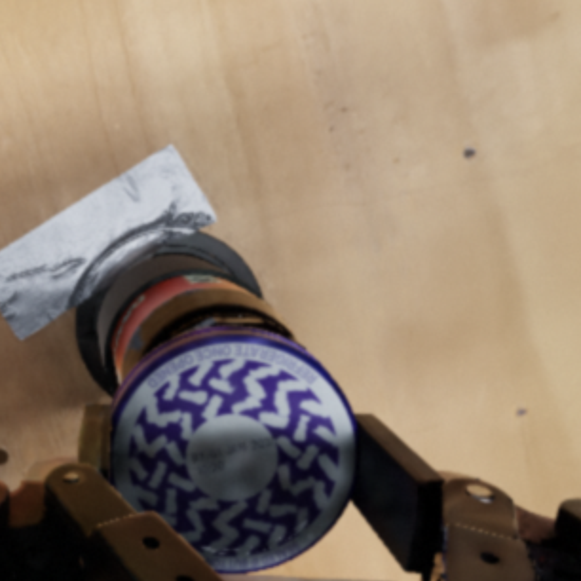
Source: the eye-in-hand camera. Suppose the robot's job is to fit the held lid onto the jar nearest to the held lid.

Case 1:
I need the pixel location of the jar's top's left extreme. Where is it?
[143, 409]
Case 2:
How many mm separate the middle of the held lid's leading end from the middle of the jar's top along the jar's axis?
34 mm
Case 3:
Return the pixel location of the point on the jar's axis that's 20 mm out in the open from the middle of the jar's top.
[252, 432]
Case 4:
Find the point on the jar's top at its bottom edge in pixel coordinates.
[230, 493]
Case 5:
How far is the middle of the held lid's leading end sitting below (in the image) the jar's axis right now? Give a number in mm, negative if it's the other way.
-2
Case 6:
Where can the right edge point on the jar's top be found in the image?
[325, 408]
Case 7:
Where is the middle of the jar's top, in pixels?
[234, 409]
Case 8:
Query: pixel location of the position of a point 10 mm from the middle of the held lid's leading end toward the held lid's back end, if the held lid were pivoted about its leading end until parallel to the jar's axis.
[235, 461]
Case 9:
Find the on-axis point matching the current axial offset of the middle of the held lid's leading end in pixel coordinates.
[266, 452]
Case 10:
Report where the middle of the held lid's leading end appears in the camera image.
[225, 445]
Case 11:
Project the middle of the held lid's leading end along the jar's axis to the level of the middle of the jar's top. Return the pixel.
[200, 403]
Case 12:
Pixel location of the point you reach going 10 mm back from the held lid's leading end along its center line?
[232, 460]
